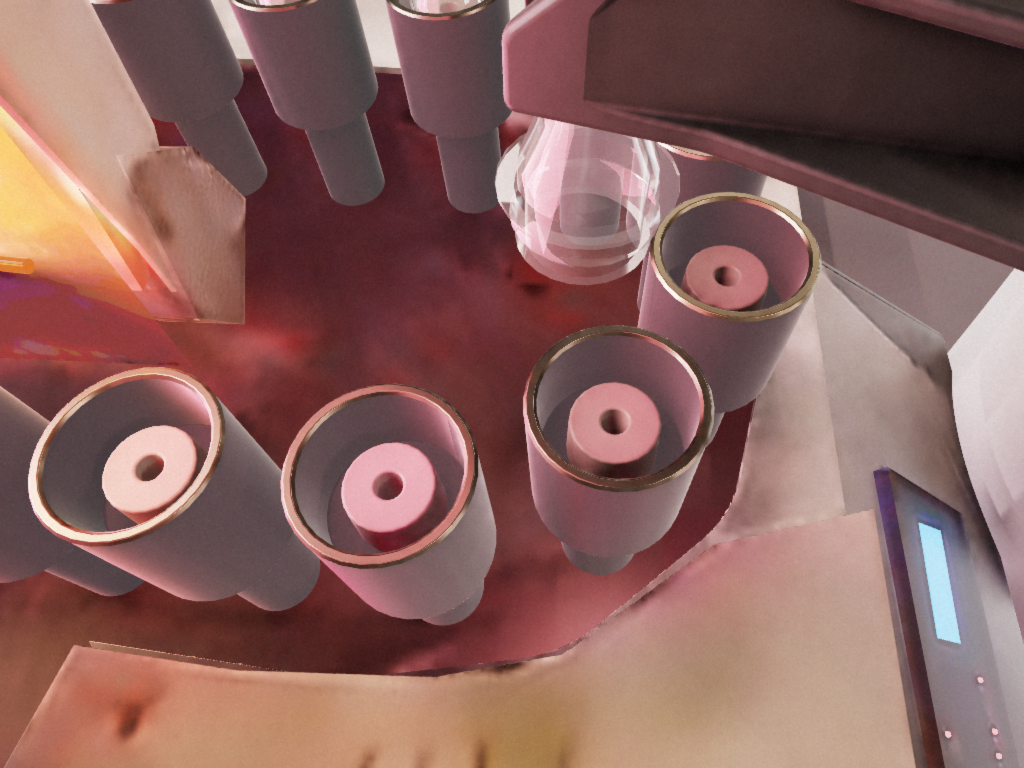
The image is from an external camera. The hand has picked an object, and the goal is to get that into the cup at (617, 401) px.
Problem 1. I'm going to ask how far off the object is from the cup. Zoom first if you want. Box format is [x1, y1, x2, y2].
[330, 20, 890, 580]
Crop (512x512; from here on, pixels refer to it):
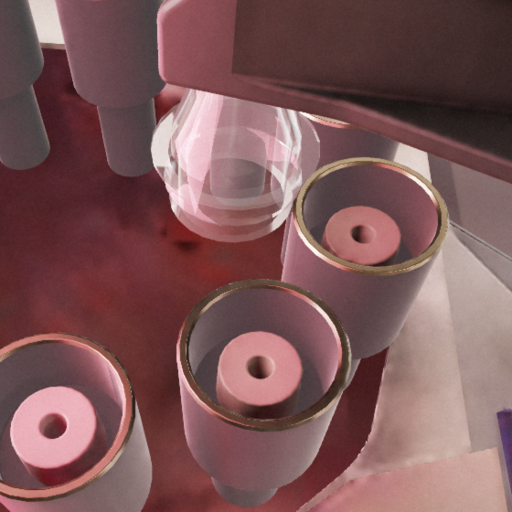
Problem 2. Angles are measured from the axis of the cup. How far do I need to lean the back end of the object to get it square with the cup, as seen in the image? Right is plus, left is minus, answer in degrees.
-2°
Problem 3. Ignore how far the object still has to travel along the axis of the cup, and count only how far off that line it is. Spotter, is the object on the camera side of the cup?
No
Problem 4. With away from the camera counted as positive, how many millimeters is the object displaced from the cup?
20 mm
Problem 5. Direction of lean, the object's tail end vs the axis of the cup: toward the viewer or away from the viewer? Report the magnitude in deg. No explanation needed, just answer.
2° away
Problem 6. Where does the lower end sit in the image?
(230, 195)
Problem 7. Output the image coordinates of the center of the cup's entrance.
(262, 348)
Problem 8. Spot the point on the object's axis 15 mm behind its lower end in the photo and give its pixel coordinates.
(235, 137)
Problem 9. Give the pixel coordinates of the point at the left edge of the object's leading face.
(169, 190)
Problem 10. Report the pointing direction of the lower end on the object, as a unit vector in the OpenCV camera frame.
[0.03, 0.53, 0.85]
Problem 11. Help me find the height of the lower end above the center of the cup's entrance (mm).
28
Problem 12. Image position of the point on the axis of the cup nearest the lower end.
(272, 278)
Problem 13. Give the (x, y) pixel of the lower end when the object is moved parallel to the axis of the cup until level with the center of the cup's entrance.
(228, 273)
